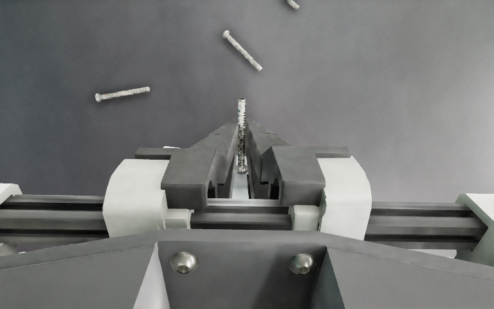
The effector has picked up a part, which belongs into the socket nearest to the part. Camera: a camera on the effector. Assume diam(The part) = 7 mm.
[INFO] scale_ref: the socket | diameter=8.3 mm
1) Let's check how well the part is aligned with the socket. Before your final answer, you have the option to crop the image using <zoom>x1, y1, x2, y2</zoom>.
<zoom>200, 110, 300, 210</zoom>
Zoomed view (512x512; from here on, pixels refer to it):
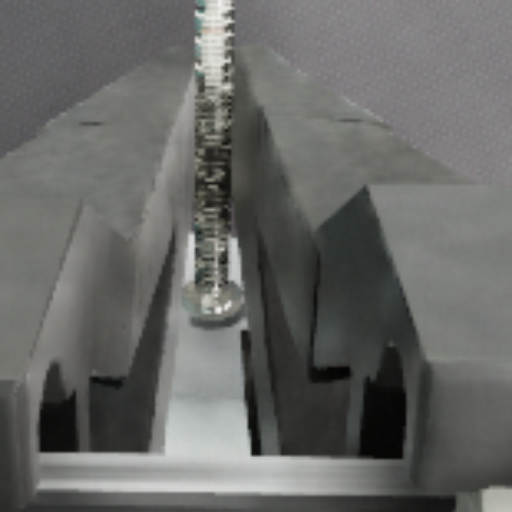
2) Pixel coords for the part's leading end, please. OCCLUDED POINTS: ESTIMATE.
(211, 311)
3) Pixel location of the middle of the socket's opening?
(210, 310)
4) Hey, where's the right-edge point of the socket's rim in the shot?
(246, 310)
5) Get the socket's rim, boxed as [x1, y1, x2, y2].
[175, 291, 246, 329]
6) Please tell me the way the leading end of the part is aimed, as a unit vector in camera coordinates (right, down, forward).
[-0.02, 0.89, 0.46]
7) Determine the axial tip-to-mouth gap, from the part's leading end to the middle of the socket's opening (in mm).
2.3 mm
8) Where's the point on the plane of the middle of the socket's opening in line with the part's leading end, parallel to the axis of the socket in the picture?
(211, 328)
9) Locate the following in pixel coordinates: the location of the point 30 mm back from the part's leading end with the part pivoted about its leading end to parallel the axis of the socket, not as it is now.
(213, 64)
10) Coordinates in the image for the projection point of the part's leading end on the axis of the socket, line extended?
(211, 293)
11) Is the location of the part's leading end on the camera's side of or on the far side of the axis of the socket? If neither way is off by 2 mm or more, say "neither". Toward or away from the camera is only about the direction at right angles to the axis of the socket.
Camera's side
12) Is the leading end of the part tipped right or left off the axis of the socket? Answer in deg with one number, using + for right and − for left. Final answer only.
0
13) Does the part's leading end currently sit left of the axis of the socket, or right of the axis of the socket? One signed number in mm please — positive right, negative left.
0.1
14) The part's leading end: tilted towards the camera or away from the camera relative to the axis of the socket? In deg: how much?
Towards, 1°
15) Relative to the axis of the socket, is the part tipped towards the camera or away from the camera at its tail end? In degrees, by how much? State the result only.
Away, 1°
